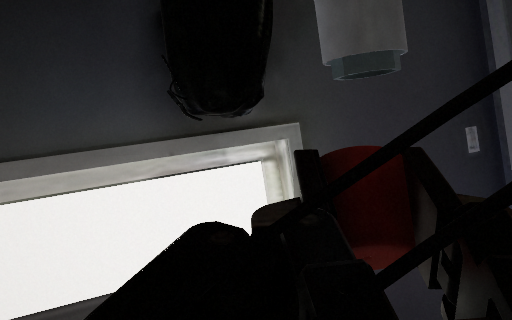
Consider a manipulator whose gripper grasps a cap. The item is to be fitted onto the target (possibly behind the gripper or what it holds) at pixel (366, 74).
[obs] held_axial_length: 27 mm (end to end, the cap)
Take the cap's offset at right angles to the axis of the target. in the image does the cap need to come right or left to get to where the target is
right
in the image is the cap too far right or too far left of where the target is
too far left
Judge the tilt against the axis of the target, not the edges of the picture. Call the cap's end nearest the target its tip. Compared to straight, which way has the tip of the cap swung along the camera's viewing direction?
Away from the camera
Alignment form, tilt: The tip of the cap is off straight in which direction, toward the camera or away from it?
The tip is off straight by 28° away from the camera.
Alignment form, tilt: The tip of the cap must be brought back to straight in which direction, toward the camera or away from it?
The tip must be brought back 28° toward the camera.
